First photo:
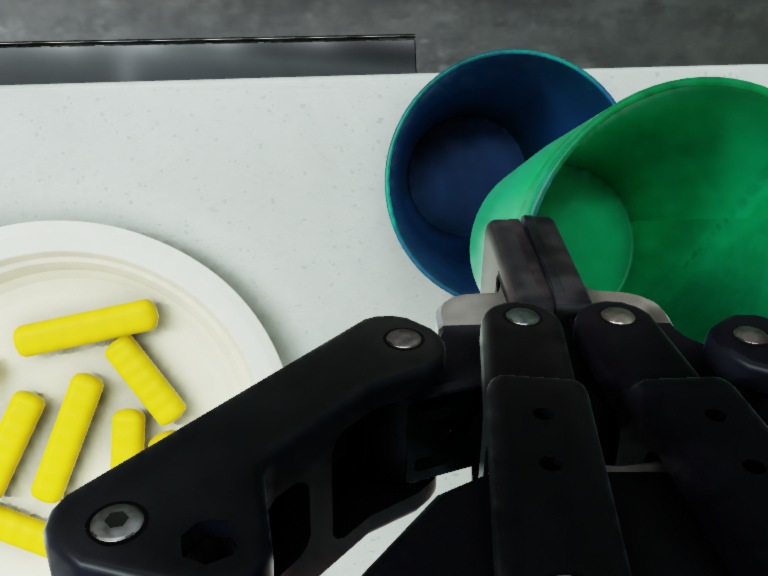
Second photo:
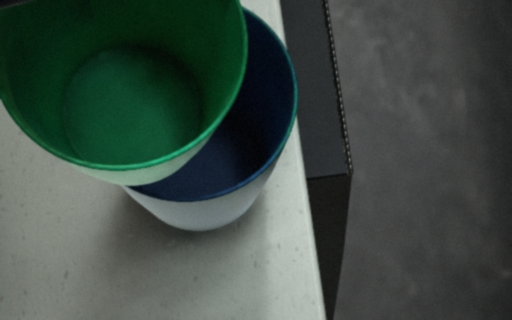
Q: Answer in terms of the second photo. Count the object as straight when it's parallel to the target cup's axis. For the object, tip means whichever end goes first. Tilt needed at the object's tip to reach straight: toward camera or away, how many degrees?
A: Toward, 6°
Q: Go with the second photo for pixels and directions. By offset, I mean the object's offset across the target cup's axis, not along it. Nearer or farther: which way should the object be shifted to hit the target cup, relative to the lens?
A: Farther
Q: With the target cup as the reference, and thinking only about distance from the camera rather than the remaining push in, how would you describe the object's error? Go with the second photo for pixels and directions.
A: Closer to the camera than the target
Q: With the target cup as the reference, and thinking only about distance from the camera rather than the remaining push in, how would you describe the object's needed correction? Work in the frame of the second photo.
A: Further from the camera
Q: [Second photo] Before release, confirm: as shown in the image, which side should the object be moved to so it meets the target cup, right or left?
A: Right
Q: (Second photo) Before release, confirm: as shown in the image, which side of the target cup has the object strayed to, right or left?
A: Left
